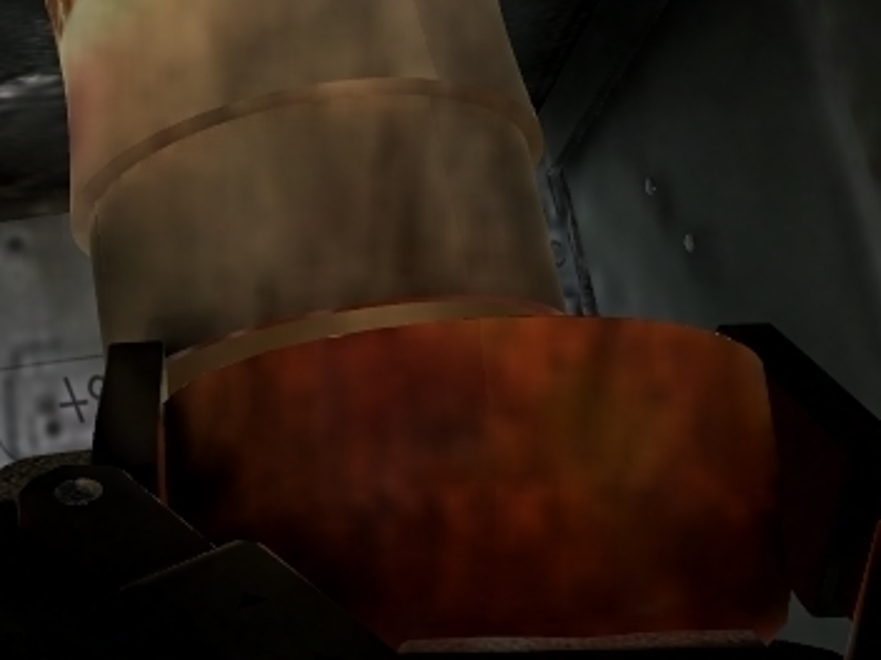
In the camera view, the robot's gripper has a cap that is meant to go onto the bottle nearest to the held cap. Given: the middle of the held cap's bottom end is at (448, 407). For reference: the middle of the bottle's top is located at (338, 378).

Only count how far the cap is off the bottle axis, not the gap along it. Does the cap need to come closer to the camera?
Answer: No.
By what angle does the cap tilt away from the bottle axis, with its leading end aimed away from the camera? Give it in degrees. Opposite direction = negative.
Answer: +1
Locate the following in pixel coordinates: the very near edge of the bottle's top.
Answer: (314, 310)
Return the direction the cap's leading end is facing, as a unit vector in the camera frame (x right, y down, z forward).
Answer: [-0.04, -0.96, 0.27]
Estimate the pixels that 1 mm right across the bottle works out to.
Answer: 6.6
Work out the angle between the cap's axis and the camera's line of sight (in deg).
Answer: 76
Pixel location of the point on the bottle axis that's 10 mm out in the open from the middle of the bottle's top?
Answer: (349, 442)
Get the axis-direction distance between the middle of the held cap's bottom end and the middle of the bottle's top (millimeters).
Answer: 12.4
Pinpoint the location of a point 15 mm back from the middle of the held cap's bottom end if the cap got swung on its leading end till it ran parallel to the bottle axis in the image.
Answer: (472, 521)
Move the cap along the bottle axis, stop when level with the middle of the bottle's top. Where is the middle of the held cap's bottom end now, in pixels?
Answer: (430, 317)
